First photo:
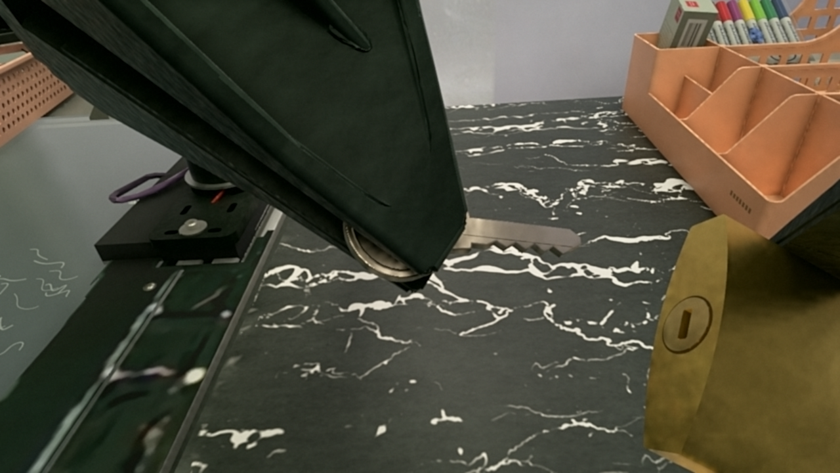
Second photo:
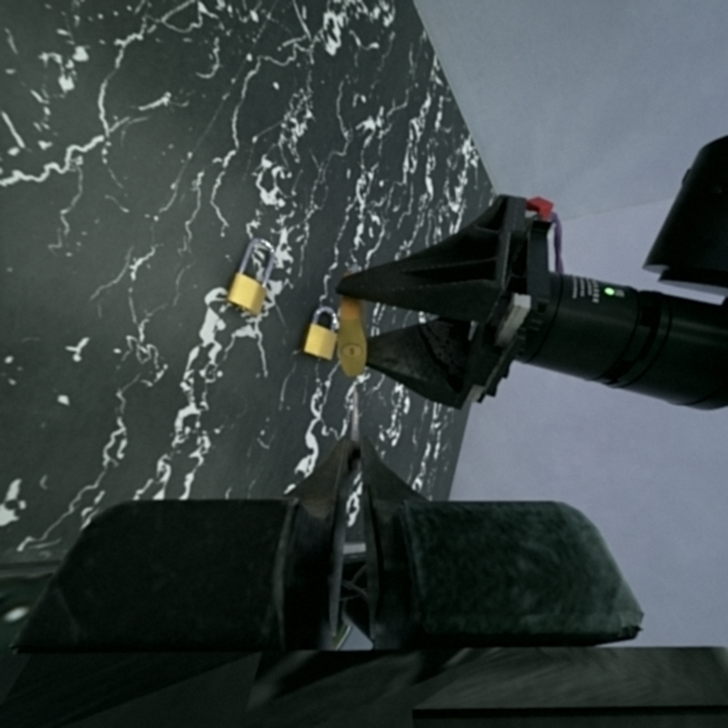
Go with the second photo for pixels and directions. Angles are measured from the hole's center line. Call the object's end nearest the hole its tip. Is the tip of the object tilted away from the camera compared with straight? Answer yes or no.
no
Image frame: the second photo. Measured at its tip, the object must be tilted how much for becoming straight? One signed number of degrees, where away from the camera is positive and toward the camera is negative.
+22°
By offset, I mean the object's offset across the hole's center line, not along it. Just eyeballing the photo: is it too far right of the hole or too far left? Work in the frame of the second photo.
It's too far right.
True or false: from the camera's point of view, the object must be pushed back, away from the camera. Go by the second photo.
True
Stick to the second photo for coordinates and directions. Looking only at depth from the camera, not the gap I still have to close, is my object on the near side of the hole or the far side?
It's on the near side.
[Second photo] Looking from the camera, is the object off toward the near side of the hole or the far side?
Near side
